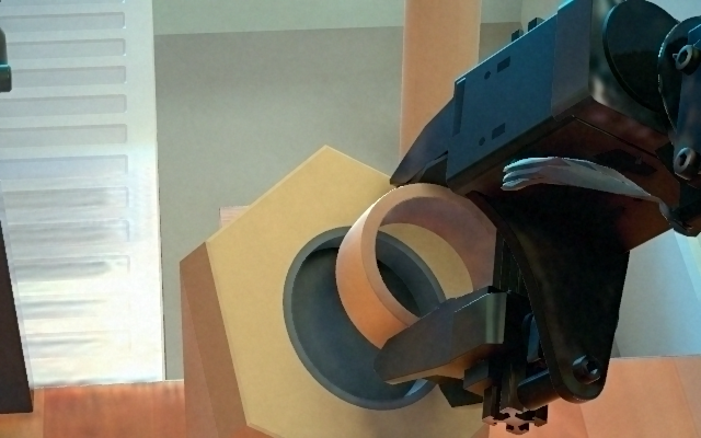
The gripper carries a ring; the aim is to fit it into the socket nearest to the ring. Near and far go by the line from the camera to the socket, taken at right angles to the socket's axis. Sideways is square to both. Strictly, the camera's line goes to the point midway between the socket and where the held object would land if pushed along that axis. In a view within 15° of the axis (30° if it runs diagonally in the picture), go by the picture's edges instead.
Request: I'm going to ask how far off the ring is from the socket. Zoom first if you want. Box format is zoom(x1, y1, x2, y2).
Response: zoom(250, 68, 620, 438)
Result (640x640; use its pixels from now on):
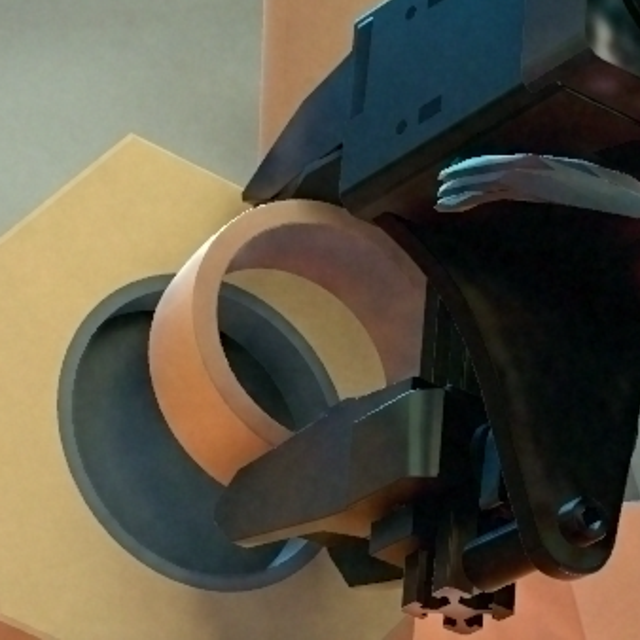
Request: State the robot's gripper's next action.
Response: Swing the ring's back end 5 degrees down in the image, pivoting on its leading end. Move the ring 0.07 cm down in the image and 0.88 cm towards the camera. Then slide it straight in.
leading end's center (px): (280, 376)
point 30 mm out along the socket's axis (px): (315, 360)
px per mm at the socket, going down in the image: 7.2
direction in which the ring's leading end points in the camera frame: [-0.40, 0.41, 0.82]
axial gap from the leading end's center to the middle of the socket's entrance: 0.95 cm
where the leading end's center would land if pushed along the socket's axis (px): (247, 398)
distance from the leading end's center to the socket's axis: 0.88 cm
